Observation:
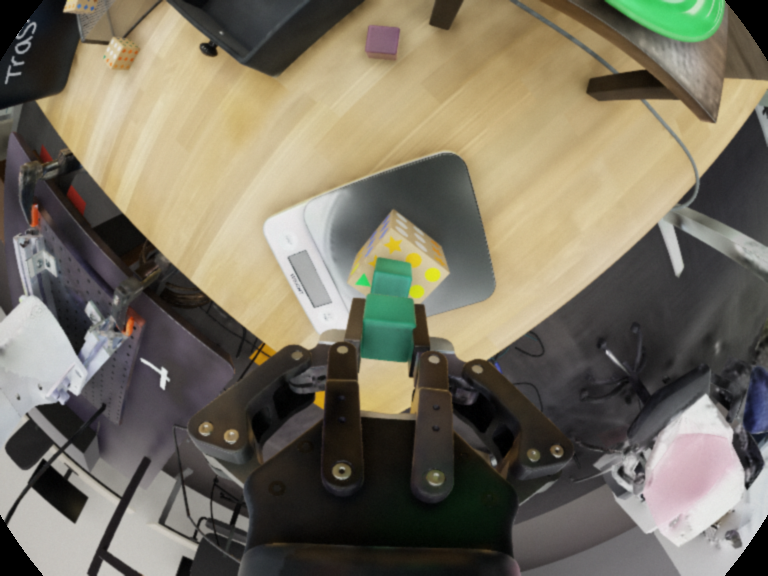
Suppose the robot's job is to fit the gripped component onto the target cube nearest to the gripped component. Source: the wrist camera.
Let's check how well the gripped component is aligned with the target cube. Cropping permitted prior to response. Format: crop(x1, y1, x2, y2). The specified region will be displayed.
crop(330, 220, 480, 370)
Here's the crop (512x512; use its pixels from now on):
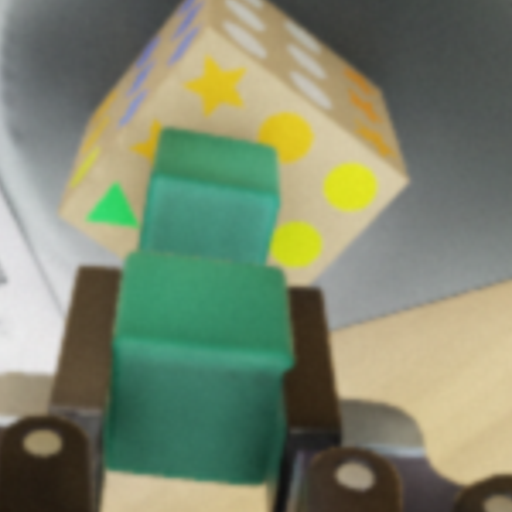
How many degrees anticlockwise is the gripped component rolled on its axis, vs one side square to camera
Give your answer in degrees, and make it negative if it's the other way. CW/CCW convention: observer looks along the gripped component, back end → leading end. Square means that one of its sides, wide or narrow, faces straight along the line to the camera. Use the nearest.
-5.7
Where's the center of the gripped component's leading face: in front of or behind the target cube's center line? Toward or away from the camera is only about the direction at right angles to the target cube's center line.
in front
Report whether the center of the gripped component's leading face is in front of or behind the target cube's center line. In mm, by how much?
in front, 5.4 mm
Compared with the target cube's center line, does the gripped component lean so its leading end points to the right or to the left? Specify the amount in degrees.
left, 1.6 degrees
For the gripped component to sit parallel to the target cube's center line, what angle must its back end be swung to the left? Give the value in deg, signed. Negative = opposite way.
1.6
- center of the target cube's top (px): (204, 244)
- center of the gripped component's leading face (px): (196, 320)
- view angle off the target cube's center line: 29.5 degrees
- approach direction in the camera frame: [0.05, -0.48, 0.88]
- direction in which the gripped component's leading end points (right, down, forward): [0.03, -0.50, 0.86]
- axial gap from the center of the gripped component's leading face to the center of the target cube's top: 34.8 mm
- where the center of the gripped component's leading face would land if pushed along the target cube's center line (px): (204, 220)
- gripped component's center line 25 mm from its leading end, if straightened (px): (189, 415)
